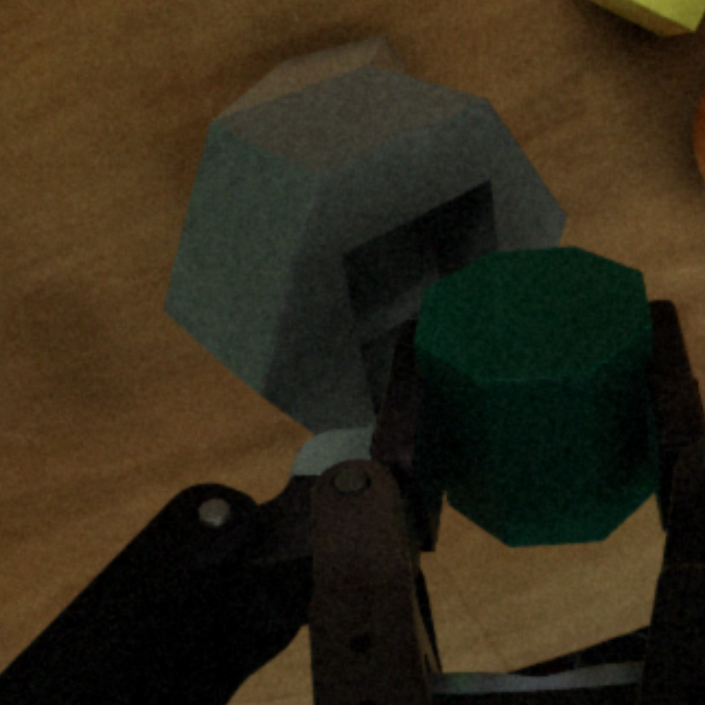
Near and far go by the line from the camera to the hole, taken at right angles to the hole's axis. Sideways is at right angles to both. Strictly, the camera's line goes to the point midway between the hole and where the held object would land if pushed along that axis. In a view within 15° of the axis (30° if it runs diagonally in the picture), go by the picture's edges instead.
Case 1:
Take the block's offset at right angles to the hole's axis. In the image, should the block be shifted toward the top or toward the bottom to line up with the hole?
Toward the top
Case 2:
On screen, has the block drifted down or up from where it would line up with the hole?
Down
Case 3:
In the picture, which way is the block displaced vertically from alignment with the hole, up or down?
Down
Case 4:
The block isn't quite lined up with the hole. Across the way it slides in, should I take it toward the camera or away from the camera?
away
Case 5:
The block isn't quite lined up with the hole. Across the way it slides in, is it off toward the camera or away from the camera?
toward
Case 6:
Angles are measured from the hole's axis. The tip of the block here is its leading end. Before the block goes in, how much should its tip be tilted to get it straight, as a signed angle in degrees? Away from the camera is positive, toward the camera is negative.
-2°
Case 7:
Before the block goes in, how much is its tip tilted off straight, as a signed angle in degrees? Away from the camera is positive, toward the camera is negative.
+2°
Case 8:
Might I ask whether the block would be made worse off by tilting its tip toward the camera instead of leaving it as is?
No
